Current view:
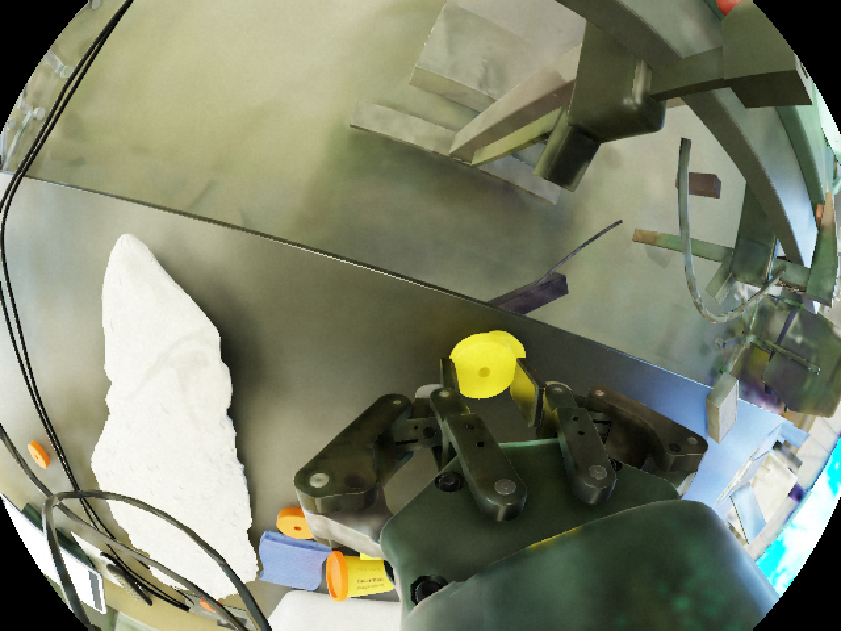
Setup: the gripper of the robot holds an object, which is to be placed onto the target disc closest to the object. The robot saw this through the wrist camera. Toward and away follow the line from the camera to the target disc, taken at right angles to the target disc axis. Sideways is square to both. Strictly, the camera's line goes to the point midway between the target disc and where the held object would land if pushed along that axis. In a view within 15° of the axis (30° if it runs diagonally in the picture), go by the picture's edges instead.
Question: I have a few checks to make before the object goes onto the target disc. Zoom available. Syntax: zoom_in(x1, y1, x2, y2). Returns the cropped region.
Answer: zoom_in(360, 220, 570, 430)
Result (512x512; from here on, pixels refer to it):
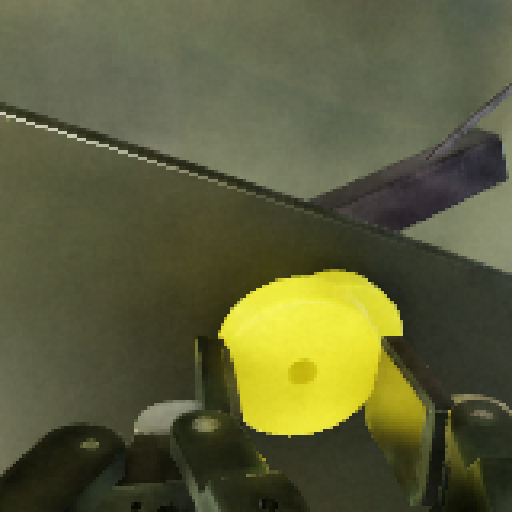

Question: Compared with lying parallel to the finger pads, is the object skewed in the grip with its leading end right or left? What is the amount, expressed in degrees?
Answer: 1 degree left

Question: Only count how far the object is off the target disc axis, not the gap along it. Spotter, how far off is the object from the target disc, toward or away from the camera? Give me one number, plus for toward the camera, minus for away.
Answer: +15.1 mm

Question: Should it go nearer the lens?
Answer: No

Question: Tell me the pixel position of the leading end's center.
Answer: (294, 345)

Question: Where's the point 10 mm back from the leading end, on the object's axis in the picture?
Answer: (302, 370)

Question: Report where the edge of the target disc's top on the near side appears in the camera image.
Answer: (300, 305)

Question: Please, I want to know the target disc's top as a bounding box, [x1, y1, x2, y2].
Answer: [270, 285, 404, 416]

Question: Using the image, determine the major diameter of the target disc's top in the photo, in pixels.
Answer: 147

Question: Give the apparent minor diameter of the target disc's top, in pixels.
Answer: 117

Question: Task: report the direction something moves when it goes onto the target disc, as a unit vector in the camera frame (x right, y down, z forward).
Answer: [-0.17, -0.31, 0.93]

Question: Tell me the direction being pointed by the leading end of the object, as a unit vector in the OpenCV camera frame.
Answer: [-0.01, -0.41, 0.91]

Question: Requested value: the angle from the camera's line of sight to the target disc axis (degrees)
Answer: 37

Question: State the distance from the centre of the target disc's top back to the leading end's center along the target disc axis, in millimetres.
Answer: 6.9

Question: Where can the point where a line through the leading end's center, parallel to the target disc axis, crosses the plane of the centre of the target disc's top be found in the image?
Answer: (284, 332)
